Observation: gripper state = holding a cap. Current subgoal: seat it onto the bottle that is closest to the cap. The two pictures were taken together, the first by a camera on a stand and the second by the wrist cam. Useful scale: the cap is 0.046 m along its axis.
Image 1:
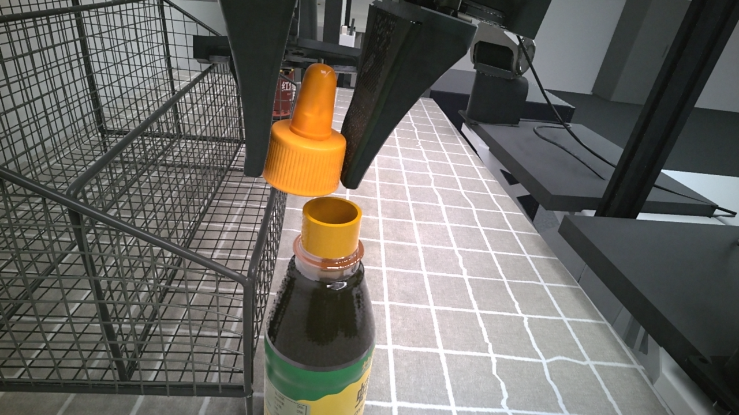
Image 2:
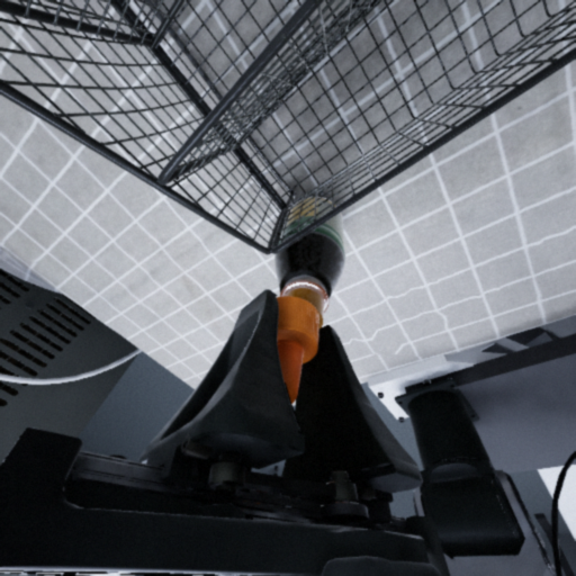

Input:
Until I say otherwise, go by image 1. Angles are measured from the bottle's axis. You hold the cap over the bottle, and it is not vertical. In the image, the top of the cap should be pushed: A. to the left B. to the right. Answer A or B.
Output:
A
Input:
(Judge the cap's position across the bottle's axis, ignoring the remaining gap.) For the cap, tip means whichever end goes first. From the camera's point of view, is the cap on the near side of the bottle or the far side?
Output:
The far side.
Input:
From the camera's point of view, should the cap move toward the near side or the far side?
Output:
Toward the near side.
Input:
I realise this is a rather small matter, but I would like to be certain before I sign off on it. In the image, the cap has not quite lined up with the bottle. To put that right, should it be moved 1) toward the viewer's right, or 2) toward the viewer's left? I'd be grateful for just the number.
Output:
1
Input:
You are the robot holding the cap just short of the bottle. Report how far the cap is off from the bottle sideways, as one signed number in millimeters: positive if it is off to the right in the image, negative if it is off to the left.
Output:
-14.0 mm
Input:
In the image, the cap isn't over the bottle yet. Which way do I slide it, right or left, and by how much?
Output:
Right, 14.0 mm
